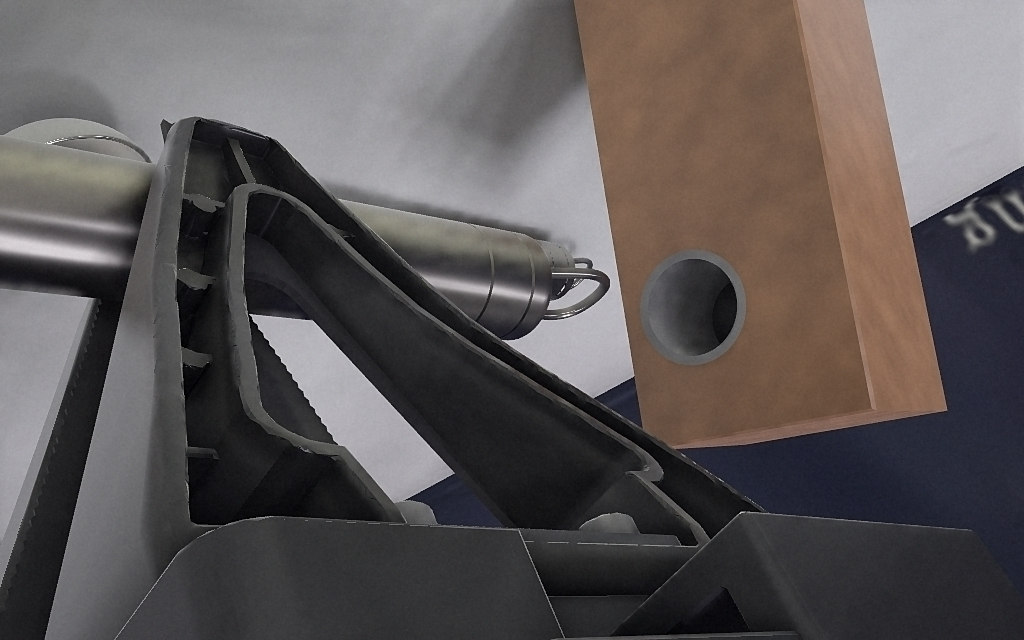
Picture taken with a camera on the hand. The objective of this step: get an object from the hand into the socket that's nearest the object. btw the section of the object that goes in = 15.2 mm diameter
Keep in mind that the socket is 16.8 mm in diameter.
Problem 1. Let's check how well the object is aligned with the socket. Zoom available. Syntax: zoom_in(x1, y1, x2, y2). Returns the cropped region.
zoom_in(370, 150, 850, 630)
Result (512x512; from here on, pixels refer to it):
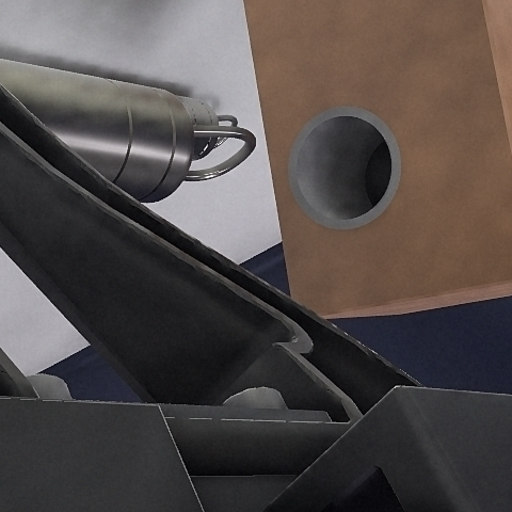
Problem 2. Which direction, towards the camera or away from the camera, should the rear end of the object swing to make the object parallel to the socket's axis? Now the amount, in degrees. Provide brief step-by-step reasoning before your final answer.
Leading end at [241, 159]
30 mm back along its center line: [81, 135]
If it were straight, that would be at [119, 140]
The difference has a component of 42.6 px away from the camera
At about 6.52 px/mm, that's 42.6 / 6.52 = 6.5 mm
Its rear end leans asin(6.5 / 30) = 13° that way, so its leading end points towards the camera
So: Towards, 13°
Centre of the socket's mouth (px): [343, 167]
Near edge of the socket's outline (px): [391, 175]
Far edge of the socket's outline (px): [297, 160]
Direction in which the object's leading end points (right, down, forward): [0.72, 0.09, 0.69]
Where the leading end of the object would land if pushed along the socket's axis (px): [338, 173]
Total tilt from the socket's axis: 13°
